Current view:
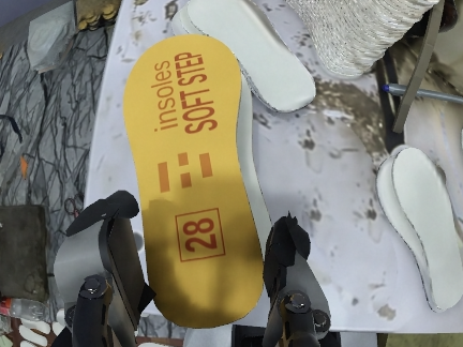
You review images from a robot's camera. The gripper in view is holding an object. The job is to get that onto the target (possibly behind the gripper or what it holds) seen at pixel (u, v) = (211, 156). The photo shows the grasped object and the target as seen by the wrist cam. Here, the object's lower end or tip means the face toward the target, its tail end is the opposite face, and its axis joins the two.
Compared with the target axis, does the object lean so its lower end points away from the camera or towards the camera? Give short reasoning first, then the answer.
Lower end at (182, 146)
10 mm back along its center line: (178, 136)
If it were straight, that would be at (179, 140)
The difference has a component of 3.9 px away from the camera
At about 1.73 px/mm, that's 3.9 / 1.73 = 2.3 mm
Its tail end leans asin(2.3 / 10) = 13° that way, so its lower end points towards the camera
Answer: towards

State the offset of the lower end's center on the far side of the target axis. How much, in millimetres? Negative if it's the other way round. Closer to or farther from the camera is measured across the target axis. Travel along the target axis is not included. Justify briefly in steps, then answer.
Lower end at (182, 146), target at (211, 156)
Gap along the axis ≈ 50.0 mm
Pushed straight on, it lands at (194, 166)
Its miss has a component of 3.4 px towards the camera
Scale that way ≈ 1.31 px/mm
Offset = 3.4 / 1.31 = 2.6 mm
Answer: -2.6

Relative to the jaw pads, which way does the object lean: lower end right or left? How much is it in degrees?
Hard to tell from this view: probably between 18 degrees left and 13 degrees right. I'd look again from closer, or from another side.

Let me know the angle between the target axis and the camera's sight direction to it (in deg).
16 degrees

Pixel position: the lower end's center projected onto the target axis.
(205, 133)
